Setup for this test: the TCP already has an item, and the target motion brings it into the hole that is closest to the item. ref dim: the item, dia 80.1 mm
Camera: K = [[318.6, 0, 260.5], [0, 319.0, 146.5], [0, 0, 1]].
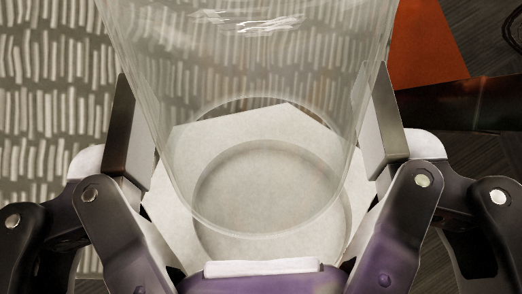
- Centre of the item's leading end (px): (258, 156)
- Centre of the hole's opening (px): (273, 203)
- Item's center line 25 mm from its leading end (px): (256, 119)
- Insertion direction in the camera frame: [-0.11, 0.59, 0.80]
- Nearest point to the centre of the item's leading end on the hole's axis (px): (282, 173)
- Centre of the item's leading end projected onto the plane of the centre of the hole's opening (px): (252, 187)
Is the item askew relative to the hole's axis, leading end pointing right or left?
Right
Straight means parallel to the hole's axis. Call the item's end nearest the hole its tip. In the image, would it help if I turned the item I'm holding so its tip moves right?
No
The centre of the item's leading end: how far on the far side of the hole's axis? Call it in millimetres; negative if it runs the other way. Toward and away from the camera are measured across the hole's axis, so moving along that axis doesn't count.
+6.0
